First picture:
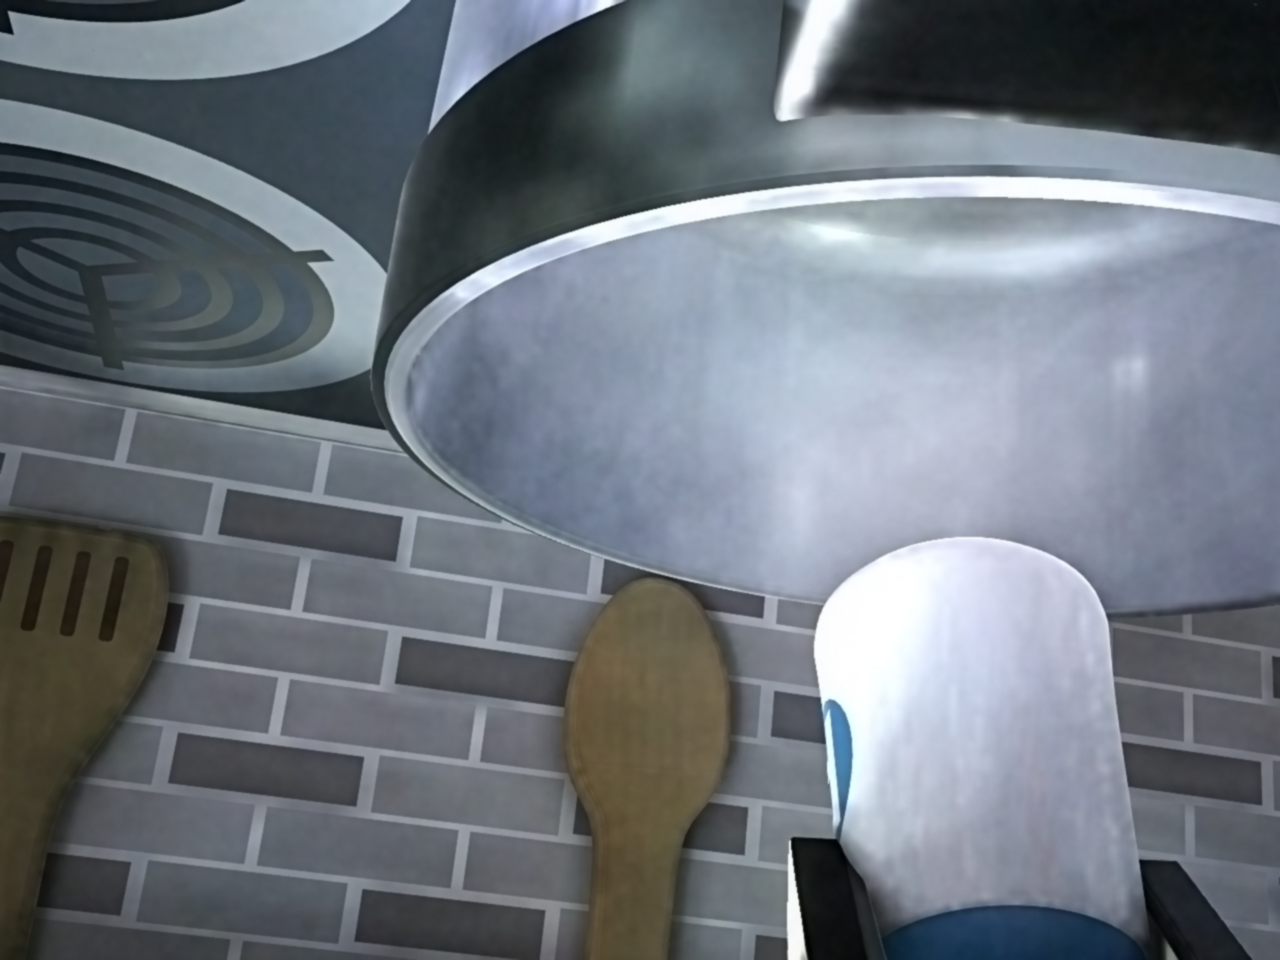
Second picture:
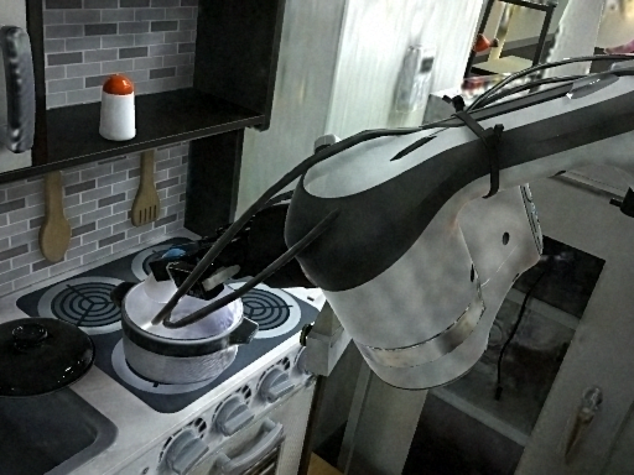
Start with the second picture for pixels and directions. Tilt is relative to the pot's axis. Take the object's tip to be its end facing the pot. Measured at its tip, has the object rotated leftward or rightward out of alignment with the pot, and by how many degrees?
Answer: Leftward, 20°
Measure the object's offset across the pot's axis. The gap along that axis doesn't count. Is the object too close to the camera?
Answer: No.
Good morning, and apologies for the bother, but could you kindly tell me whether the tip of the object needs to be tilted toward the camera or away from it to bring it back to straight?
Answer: Toward
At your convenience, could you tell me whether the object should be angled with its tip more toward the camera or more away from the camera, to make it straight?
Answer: Toward
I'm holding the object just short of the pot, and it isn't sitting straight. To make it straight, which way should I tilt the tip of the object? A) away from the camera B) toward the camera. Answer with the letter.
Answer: B
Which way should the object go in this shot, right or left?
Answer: It should go right.
